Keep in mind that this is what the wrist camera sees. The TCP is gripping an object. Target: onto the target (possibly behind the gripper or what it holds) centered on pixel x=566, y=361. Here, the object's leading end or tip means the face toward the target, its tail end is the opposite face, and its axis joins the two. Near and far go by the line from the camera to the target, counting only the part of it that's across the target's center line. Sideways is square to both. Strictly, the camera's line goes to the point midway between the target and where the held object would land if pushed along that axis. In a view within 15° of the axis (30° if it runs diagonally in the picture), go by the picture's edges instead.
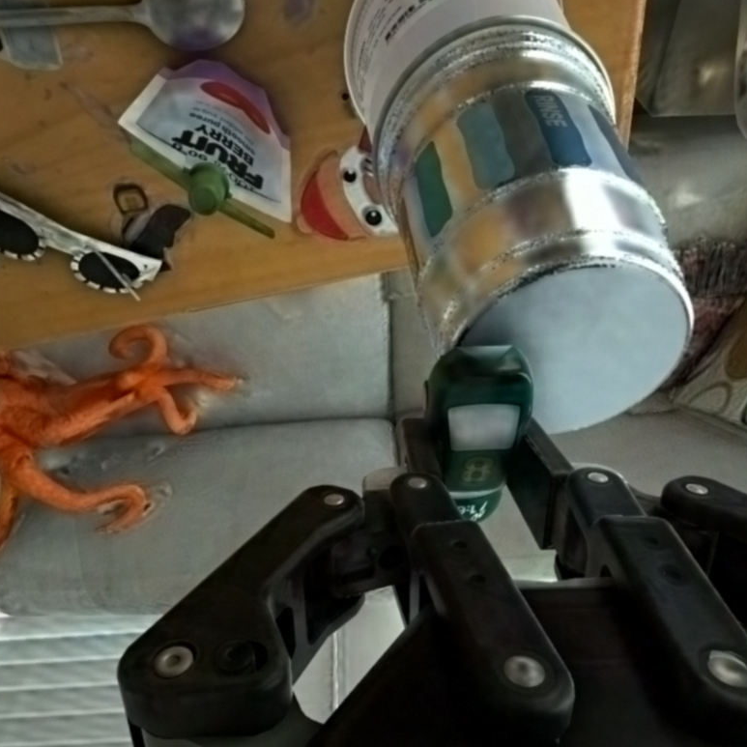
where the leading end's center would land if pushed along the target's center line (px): (460, 421)
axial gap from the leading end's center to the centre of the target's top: 4.3 mm

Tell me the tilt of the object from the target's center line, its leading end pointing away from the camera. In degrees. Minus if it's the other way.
-1.2
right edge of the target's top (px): (696, 326)

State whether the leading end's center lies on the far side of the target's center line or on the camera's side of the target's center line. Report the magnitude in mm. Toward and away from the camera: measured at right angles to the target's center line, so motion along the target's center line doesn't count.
12.9 mm to the far side

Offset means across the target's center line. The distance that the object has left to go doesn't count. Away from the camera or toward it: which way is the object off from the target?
away
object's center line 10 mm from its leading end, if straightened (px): (467, 459)
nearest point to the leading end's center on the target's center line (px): (571, 373)

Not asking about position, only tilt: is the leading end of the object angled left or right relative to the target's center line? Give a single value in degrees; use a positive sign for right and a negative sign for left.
0.2
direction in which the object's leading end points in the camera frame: [-0.03, -0.77, 0.64]
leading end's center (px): (462, 432)
